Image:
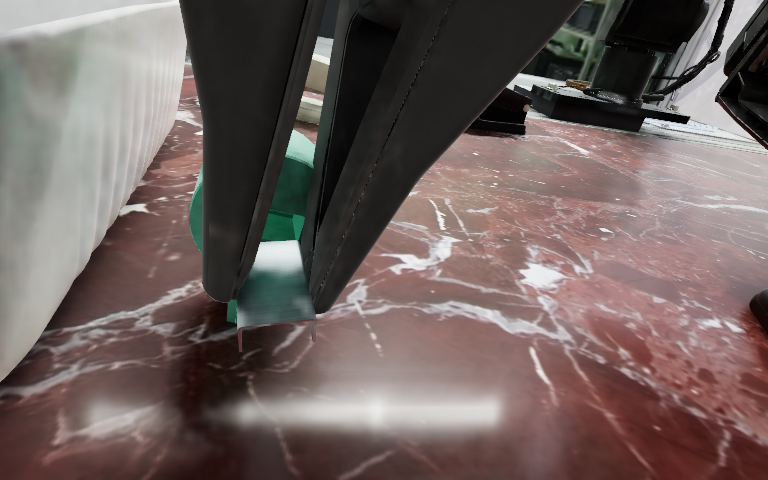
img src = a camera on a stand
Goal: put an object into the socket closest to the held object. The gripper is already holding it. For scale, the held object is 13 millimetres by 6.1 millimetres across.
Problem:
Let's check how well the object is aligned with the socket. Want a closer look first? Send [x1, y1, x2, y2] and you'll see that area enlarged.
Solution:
[180, 170, 370, 360]
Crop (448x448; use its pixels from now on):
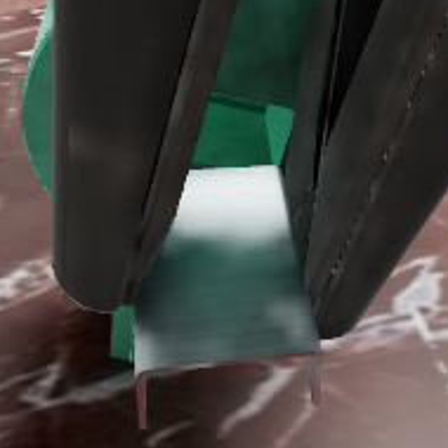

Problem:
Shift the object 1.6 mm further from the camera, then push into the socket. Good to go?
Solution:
Not yet. That move goes the wrong way. Tilt the object's tail end 2° to the left and 5° nearer to the camera, pivoting on its leading end. Twist it 15° clockwise, as seen from its tail end. Shift the object 1.6 mm nearer to the camera. Then slide it straight in.

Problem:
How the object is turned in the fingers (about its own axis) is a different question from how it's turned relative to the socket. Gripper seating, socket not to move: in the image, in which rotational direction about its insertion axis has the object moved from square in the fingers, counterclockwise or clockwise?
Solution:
Counterclockwise

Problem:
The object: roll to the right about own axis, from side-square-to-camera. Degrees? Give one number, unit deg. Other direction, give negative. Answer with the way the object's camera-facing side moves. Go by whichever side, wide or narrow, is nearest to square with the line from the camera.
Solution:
4

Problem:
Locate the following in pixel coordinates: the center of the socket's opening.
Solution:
(212, 129)

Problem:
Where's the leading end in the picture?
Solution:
(209, 196)

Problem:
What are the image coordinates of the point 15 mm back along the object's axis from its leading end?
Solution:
(222, 311)

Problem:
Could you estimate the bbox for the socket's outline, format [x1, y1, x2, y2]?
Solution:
[123, 75, 297, 177]

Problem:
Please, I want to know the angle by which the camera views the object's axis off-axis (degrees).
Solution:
37

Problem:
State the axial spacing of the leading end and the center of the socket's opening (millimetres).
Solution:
9.8

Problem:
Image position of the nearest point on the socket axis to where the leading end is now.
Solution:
(215, 181)

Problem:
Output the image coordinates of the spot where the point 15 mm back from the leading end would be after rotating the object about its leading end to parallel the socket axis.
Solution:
(214, 300)
